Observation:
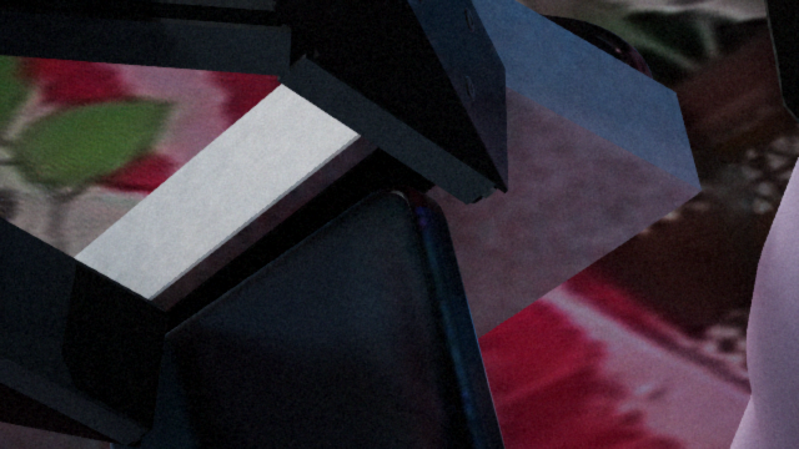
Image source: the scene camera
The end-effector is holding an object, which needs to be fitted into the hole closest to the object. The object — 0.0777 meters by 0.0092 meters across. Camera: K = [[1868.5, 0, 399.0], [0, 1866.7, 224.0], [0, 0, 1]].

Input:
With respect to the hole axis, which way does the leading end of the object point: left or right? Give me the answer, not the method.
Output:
left

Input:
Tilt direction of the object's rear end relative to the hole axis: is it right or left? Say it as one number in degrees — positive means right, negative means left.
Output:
+4

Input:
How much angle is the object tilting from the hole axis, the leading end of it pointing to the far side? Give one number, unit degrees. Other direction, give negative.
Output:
0

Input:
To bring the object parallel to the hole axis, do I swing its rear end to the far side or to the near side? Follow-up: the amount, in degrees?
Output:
0 deg

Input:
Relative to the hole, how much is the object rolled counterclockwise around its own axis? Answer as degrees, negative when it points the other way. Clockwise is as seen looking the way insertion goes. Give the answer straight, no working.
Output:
-7

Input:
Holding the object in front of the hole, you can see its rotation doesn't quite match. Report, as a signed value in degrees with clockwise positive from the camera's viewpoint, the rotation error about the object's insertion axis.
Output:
+7 degrees

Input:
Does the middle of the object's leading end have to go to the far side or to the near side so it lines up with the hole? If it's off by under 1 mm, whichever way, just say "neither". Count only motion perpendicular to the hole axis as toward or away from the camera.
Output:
far side

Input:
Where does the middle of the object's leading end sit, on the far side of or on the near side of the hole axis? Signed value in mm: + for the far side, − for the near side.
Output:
-1.6

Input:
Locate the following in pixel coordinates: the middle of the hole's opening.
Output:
(285, 260)

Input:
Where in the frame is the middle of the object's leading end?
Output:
(262, 281)

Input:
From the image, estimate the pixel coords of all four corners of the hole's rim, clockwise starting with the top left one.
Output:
(115, 353), (411, 125), (474, 156), (178, 375)

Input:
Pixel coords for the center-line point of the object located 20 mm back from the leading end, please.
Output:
(278, 375)

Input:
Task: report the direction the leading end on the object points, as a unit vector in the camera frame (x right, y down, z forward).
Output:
[-0.19, -0.79, 0.58]

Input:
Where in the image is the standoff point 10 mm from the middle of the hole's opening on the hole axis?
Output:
(289, 306)

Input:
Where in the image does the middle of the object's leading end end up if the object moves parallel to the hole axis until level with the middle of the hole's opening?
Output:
(260, 257)

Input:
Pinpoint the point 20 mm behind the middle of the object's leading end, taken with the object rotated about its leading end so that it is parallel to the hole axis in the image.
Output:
(270, 377)

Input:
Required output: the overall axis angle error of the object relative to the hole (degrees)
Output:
4

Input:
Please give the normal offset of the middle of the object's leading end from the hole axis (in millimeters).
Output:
4.7
